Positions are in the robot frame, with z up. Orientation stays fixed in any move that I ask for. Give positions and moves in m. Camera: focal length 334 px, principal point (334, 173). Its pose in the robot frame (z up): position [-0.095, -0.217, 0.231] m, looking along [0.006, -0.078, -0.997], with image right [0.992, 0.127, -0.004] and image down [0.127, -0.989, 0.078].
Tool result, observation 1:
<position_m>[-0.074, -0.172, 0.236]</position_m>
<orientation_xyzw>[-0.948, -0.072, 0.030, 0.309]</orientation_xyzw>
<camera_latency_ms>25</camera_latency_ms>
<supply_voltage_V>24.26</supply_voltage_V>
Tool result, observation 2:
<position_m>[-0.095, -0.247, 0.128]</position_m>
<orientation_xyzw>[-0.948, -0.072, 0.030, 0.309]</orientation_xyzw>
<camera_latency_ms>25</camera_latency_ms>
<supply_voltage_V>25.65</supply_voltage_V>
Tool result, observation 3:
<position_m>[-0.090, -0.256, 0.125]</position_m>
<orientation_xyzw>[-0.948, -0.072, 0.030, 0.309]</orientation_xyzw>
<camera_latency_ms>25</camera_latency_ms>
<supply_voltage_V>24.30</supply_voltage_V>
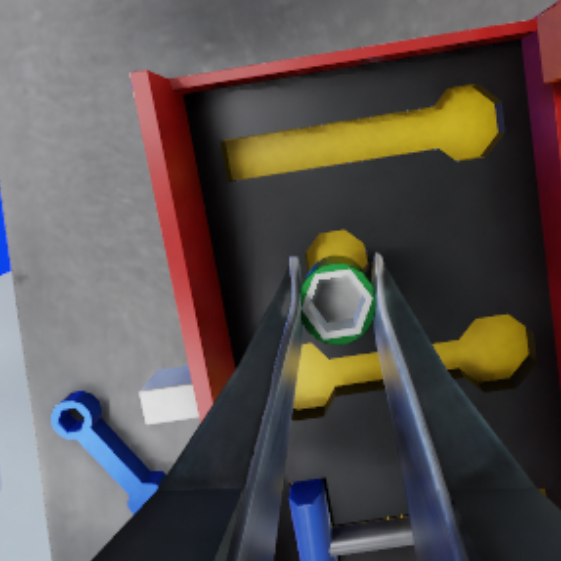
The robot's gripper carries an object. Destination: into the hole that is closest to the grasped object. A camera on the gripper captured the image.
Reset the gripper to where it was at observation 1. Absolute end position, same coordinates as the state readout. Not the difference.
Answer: [-0.074, -0.172, 0.236]
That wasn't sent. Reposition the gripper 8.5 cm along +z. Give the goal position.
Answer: [-0.090, -0.256, 0.210]
